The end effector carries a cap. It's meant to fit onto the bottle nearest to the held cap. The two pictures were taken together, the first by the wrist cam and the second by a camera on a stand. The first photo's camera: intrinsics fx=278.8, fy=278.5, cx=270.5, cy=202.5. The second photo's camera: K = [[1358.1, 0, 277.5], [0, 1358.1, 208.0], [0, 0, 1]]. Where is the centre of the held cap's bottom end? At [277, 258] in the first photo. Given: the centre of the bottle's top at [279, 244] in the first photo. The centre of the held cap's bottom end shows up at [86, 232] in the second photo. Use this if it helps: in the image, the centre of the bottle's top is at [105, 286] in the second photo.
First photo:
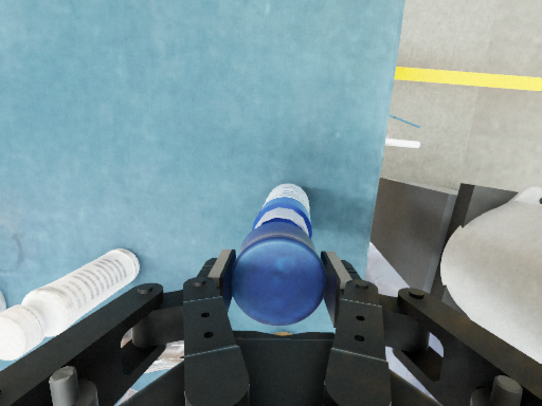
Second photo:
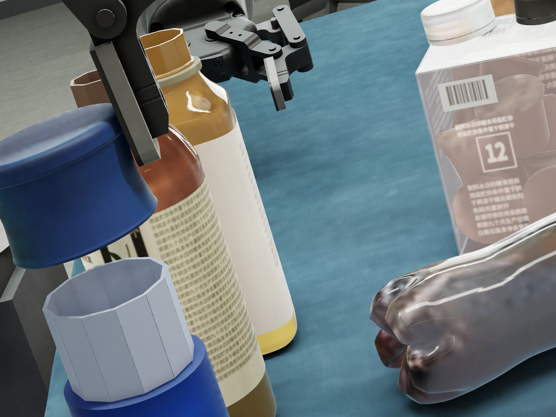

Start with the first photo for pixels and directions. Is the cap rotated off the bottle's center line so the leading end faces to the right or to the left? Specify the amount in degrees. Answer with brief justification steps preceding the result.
Leading end at [277, 258]
30 mm back along its center line: [278, 282]
If it were straight, that would be at [273, 279]
The difference has a component of 5.3 px to the right
At about 2.01 px/mm, that's 5.3 / 2.01 = 2.6 mm
Its back end leans asin(2.6 / 30) = 5° that way, so its leading end points to the left
=> left, 5 deg

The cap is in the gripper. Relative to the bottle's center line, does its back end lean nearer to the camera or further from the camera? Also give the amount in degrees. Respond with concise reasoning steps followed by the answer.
Leading end at [277, 258]
30 mm back along its center line: [278, 282]
If it were straight, that would be at [273, 279]
The difference has a component of 1.9 px further from the camera
At about 1.87 px/mm, that's 1.9 / 1.87 = 1.0 mm
Its back end leans asin(1.0 / 30) = 2° that way, so its leading end points nearer to the camera
=> further, 2 deg

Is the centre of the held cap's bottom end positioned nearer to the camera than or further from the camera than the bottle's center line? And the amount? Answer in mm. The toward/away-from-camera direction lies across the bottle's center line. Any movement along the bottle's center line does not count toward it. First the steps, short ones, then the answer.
The first photo: leading end at [277, 258], bottle at [279, 244]
The second photo: leading end at [86, 232], bottle at [105, 286]
Let g be the gap along the axis, d the offset away from the first photo's camera, and s the offset to the right in the first photo
s ≈ 0.7 mm
In the first photo it looks 8.5 mm out along the axis: 0.31 g + 0.95 d - 0.01 s = 8.5
In the second photo it looks 17.4 mm out along the axis: 0.93 g + 0.35 d + 0.11 s = 17.4
Solving: g = 17.4 mm, d = 3.3 mm
=> further, 3.3 mm
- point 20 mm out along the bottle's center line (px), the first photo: [277, 254]
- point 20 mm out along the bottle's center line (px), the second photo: [84, 227]
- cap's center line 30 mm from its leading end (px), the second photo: [46, 142]
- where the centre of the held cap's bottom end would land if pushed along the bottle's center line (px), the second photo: [104, 282]
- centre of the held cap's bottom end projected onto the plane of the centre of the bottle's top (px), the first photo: [279, 249]
